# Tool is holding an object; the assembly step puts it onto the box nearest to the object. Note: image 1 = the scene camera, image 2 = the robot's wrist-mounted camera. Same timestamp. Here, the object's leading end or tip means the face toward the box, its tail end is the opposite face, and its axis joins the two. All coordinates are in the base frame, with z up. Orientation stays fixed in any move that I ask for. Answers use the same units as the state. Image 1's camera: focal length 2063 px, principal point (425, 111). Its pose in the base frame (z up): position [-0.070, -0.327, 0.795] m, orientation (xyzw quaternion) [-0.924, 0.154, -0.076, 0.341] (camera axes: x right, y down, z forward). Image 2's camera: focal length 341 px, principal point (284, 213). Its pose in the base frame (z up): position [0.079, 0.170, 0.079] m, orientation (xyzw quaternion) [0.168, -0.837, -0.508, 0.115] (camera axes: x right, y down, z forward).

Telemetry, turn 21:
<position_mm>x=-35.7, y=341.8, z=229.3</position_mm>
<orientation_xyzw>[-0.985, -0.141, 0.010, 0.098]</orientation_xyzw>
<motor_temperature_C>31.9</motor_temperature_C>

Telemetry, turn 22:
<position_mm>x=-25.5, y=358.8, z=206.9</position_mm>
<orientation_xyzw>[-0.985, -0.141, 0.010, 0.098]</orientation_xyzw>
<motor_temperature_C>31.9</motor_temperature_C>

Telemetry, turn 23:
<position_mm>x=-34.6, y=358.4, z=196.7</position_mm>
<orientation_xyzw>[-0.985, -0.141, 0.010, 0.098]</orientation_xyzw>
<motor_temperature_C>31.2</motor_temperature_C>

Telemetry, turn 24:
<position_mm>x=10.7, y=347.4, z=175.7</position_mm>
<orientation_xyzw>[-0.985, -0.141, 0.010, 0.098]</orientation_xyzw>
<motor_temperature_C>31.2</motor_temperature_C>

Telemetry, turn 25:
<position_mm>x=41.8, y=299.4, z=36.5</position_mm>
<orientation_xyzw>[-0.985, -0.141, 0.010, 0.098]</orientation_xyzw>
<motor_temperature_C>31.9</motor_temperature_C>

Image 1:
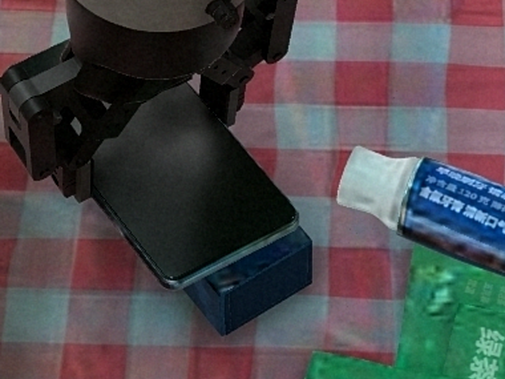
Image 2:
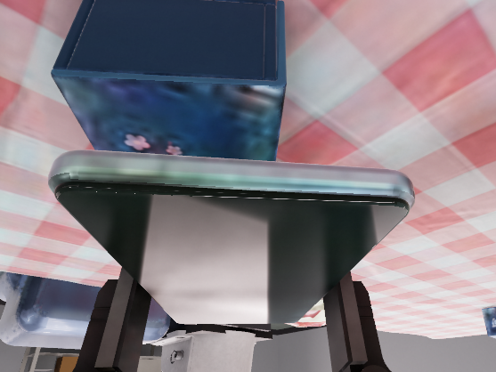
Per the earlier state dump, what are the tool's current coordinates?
x=41.8, y=299.4, z=36.5

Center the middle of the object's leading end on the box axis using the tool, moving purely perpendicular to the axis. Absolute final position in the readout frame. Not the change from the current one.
x=57.4, y=307.4, z=36.5

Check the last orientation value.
[-0.985, -0.141, 0.010, 0.098]

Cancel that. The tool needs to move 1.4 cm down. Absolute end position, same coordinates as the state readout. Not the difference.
x=41.8, y=299.4, z=22.5
